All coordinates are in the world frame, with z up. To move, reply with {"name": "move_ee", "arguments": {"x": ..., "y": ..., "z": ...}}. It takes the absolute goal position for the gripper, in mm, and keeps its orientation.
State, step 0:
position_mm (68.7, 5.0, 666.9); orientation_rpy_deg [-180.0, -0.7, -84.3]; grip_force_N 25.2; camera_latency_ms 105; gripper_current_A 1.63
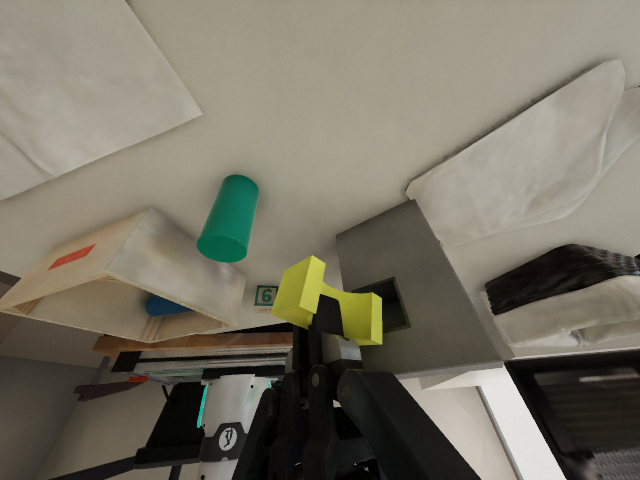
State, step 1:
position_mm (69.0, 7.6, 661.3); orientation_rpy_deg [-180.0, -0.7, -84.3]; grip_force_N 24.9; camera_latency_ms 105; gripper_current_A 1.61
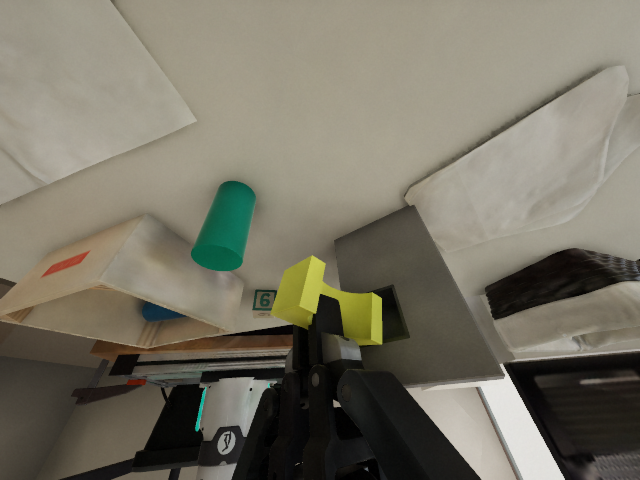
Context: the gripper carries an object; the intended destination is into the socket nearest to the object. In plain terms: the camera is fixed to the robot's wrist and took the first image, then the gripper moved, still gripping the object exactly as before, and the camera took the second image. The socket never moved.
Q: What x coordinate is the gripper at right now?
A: 69.0

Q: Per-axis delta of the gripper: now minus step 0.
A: (0.3, 2.6, -5.6)
